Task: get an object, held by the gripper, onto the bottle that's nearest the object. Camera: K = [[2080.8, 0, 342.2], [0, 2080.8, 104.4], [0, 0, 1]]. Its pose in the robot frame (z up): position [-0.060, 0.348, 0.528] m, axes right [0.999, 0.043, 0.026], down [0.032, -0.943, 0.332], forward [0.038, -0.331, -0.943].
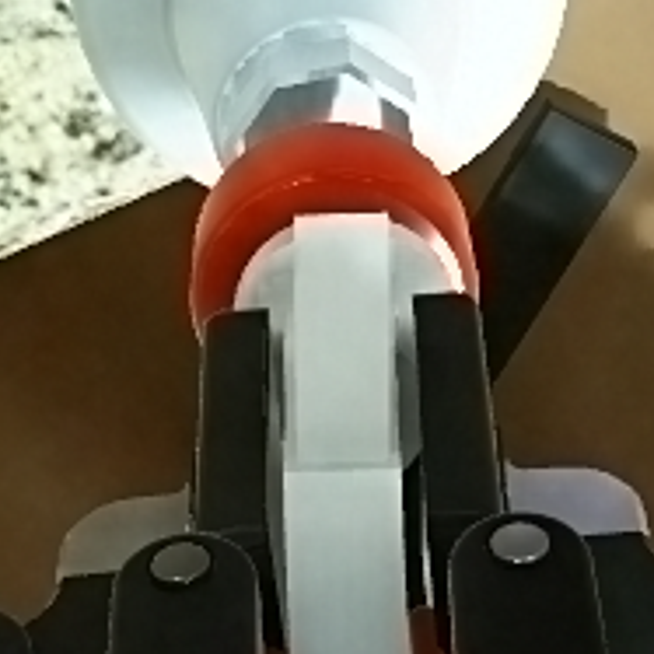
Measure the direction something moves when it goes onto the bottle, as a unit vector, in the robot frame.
[0.00, 0.00, -1.00]
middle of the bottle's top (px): (328, 162)
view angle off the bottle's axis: 21°
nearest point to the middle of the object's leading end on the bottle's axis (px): (332, 233)
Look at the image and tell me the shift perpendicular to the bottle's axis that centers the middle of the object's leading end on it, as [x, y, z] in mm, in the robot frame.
[-0.1, 2.2, 0.0]
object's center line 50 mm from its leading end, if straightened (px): (342, 454)
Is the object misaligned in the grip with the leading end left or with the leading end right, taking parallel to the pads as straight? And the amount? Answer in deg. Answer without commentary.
left, 1°
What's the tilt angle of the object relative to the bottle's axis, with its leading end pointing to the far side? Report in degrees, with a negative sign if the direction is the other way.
-1
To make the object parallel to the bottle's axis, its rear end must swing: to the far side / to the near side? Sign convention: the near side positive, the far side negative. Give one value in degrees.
1
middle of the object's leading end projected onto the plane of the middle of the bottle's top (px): (328, 178)
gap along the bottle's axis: 24 mm
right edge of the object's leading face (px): (469, 243)
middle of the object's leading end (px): (332, 250)
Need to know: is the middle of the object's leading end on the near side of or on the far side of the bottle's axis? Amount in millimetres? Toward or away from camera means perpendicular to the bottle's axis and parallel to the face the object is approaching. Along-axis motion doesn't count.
far side, 2 mm
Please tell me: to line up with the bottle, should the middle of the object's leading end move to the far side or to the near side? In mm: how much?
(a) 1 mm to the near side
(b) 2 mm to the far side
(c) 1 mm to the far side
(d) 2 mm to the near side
d
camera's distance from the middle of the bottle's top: 27.1 cm
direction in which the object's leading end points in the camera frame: [-0.03, -0.35, 0.94]
